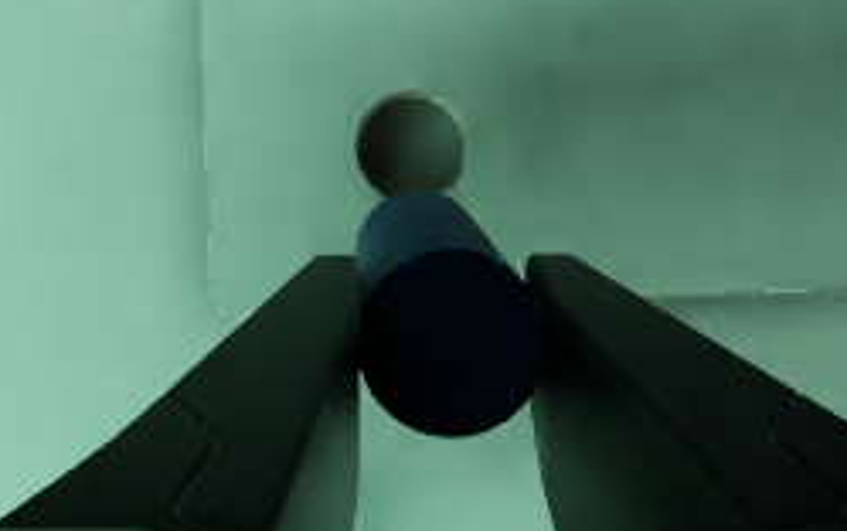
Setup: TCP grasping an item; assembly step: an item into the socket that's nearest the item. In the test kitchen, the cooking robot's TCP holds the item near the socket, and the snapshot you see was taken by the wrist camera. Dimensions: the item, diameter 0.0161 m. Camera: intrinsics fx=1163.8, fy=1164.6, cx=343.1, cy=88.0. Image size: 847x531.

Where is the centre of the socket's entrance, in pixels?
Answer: [412, 146]
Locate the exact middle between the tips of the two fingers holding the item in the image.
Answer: [424, 307]
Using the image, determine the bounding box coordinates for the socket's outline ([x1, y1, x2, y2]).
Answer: [356, 89, 469, 203]
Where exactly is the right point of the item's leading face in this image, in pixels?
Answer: [482, 252]
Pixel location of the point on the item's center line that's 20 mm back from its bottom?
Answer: [429, 282]
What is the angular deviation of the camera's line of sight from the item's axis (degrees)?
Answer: 10
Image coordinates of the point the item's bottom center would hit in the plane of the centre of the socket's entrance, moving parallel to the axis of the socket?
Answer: [414, 243]
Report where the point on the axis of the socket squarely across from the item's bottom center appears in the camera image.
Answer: [416, 139]
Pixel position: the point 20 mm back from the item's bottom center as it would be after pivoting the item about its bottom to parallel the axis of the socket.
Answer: [422, 263]
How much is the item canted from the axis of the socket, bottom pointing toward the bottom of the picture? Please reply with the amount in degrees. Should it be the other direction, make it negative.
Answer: -6
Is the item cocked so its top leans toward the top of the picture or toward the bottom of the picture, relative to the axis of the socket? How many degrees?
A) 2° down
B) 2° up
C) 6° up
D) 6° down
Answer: D
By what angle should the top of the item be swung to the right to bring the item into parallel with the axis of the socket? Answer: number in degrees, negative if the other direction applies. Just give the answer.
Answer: -2
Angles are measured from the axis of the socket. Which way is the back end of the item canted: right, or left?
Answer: It's canted right.
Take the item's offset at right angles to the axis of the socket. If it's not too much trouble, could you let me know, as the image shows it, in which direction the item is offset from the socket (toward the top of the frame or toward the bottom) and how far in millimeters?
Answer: Toward the bottom of the frame, 14.4 mm
